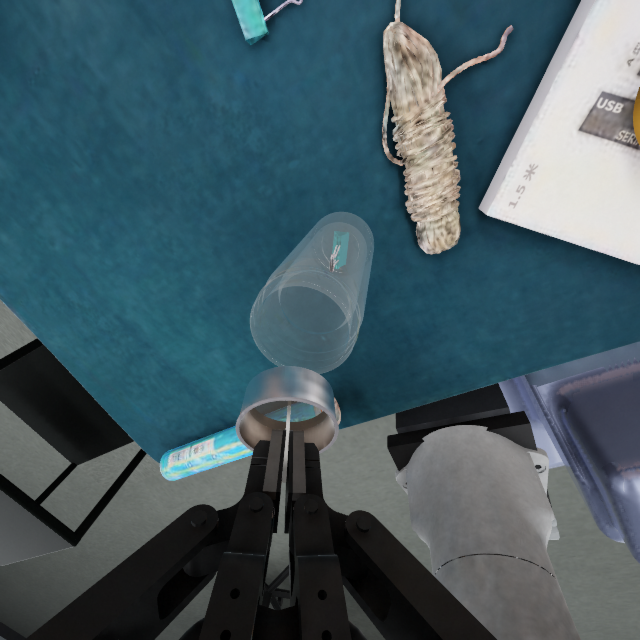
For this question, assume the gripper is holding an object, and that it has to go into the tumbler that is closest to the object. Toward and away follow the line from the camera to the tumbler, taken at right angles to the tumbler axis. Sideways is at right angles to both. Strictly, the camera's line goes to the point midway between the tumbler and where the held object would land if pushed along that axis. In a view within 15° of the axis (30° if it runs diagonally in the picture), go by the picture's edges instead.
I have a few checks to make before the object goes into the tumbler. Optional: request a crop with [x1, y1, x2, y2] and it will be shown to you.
[120, 170, 460, 510]
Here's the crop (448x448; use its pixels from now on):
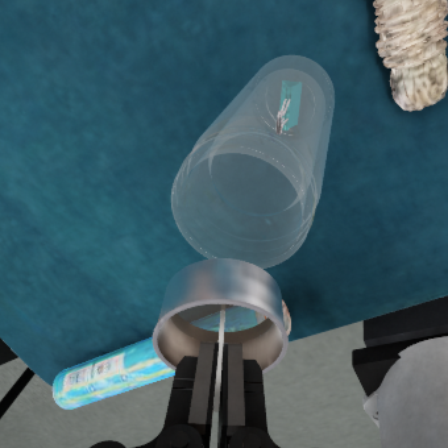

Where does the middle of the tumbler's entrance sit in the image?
(238, 212)

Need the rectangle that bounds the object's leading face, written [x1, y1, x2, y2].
[165, 258, 281, 334]

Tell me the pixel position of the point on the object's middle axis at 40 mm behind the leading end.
(217, 391)

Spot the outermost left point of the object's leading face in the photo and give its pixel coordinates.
(166, 287)

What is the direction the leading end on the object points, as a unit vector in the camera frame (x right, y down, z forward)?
[-0.02, -0.60, 0.80]

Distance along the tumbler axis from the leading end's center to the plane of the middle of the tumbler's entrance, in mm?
24 mm

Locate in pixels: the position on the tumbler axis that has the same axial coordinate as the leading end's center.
(224, 242)

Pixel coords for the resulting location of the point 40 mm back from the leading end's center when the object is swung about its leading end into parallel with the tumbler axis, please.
(192, 378)

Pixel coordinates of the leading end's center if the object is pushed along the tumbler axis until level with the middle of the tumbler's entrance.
(237, 265)

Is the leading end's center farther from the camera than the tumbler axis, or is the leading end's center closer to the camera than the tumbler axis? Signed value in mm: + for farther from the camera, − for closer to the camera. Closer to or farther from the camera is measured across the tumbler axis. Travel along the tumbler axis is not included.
27

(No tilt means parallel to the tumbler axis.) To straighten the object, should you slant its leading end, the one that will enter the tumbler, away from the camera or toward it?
away

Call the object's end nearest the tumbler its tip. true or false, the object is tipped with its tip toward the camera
true

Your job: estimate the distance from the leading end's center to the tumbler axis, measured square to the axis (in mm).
28 mm
